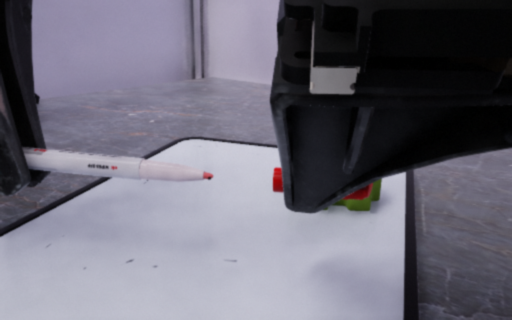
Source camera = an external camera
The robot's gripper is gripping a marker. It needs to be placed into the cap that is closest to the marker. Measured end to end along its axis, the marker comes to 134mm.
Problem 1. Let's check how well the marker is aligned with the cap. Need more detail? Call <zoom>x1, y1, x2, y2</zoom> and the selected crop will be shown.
<zoom>120, 70, 320, 270</zoom>
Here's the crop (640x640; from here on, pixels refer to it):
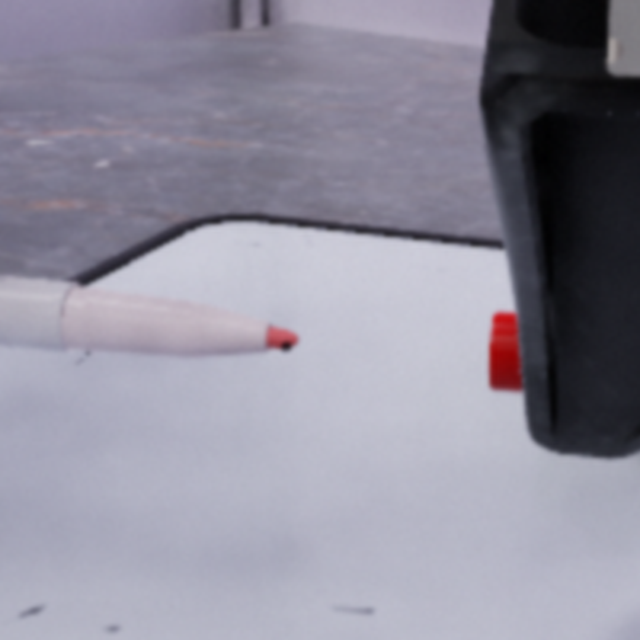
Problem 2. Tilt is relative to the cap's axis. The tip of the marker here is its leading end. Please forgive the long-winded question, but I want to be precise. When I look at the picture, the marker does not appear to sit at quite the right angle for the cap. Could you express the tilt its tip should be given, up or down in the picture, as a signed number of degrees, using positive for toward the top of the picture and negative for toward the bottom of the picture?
+3°
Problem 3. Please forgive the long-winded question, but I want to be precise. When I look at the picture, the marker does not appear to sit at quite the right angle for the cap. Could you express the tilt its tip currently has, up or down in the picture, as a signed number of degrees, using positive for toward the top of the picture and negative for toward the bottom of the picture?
-3°
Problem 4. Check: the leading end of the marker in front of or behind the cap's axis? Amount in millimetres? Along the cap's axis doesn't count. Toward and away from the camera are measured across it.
Can't tell exactly from this view: probably between 10 mm in front and 9 mm behind. I'd look again from closer, or from another side.
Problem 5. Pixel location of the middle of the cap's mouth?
(493, 351)
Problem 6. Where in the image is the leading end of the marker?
(298, 341)
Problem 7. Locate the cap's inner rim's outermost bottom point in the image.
(491, 384)
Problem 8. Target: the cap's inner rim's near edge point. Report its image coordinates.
(490, 350)
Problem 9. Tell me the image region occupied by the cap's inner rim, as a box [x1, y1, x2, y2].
[489, 318, 496, 383]
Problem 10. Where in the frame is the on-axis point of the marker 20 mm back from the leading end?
(160, 327)
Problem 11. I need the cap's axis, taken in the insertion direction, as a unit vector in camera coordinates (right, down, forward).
[0.99, 0.04, -0.14]
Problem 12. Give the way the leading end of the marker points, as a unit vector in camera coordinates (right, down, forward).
[0.99, 0.09, -0.11]
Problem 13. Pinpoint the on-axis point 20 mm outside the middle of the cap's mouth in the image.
(345, 343)
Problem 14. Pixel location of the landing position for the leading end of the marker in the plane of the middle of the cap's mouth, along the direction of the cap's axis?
(496, 351)
